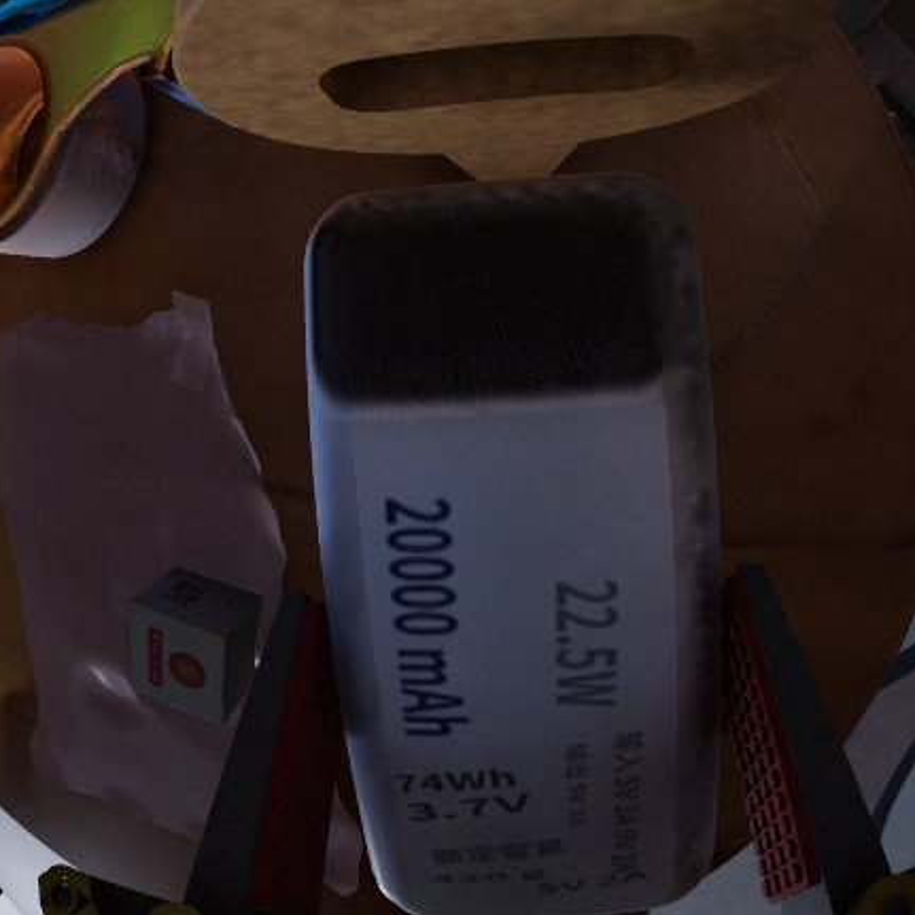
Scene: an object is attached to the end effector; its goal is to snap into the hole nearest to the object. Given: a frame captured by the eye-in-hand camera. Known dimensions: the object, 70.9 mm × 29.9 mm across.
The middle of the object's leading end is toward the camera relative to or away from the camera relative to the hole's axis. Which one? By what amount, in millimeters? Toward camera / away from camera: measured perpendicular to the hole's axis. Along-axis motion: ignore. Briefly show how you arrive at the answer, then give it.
Leading end at (495, 192), hole at (507, 74)
Gap along the axis ≈ 23.5 mm
Pushed straight in, it lands at (485, 77)
Its miss has a component of 1.0 px away from the camera
Scale that way ≈ 1.79 px/mm
Offset = 1.0 / 1.79 = 0.6 mm
Final answer: 0.6 mm away

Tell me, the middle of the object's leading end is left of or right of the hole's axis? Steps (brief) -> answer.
Leading end at (495, 192), hole at (507, 74)
Gap along the axis ≈ 23.5 mm
Pushed straight in, it lands at (485, 77)
Its miss has a component of 22.4 px left
Scale that way ≈ 5.12 px/mm
Offset = 22.4 / 5.12 = 4.4 mm
Final answer: left

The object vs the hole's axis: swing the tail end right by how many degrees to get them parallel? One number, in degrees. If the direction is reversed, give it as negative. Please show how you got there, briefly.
Leading end at (495, 192)
50 mm back along its center line: (513, 461)
If it were straight, that would be at (518, 454)
The difference has a component of 4.4 px left
At about 5.4 px/mm, that's 4.4 / 5.4 = 0.8 mm
Its tail end leans asin(0.8 / 50) = 1° that way, so its leading end points right
Final answer: +1

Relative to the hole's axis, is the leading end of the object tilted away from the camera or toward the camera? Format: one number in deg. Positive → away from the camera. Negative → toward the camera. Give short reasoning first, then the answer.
If it were straight, the object would be seen about 79° from end-on
It's seen about 72° from end-on
Its tail end leans 79 - 72 = 7° toward the camera, so its leading end points away from the camera
Final answer: +7

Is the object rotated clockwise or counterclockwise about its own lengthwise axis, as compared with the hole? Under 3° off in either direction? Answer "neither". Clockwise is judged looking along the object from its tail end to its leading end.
neither
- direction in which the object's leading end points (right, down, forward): [-0.07, -0.99, 0.14]
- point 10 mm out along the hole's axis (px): (511, 122)
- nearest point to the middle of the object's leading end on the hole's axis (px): (518, 189)
